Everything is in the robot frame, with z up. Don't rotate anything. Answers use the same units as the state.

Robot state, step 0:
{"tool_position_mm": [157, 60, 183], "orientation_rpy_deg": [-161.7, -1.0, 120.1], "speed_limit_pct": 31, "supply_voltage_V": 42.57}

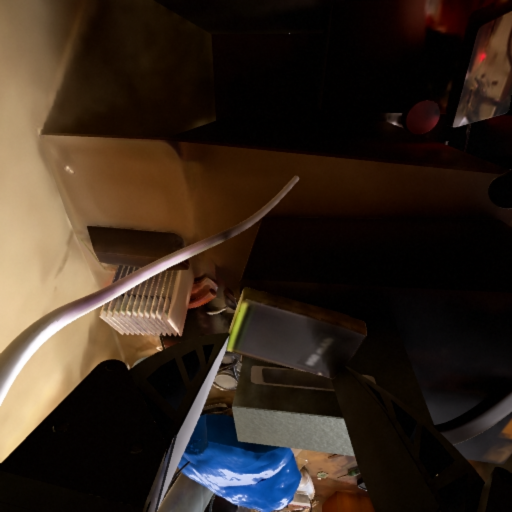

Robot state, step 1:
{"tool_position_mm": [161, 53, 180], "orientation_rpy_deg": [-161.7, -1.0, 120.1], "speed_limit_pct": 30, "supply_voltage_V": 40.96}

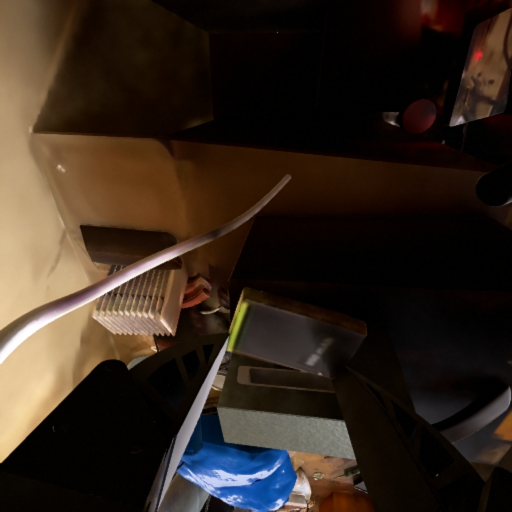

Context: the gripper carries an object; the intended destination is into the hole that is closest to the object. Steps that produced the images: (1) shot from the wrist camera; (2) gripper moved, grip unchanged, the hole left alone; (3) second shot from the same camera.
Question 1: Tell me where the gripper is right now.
[161, 53, 180]
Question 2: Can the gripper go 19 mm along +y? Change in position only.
[0, 19, 0]
